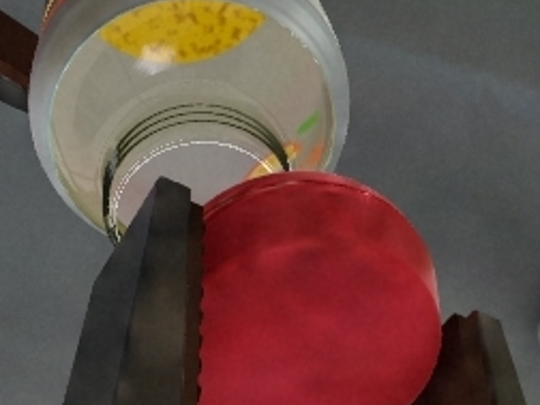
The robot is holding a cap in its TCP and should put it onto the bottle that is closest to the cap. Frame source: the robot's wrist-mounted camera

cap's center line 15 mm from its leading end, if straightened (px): (304, 341)
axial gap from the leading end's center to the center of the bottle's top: 21 mm
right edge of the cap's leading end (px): (419, 259)
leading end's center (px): (291, 278)
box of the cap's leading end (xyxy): [163, 166, 419, 375]
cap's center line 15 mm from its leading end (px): (302, 343)
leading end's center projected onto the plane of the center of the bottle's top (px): (276, 205)
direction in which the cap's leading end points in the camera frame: [-0.06, -0.62, 0.78]
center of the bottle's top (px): (201, 220)
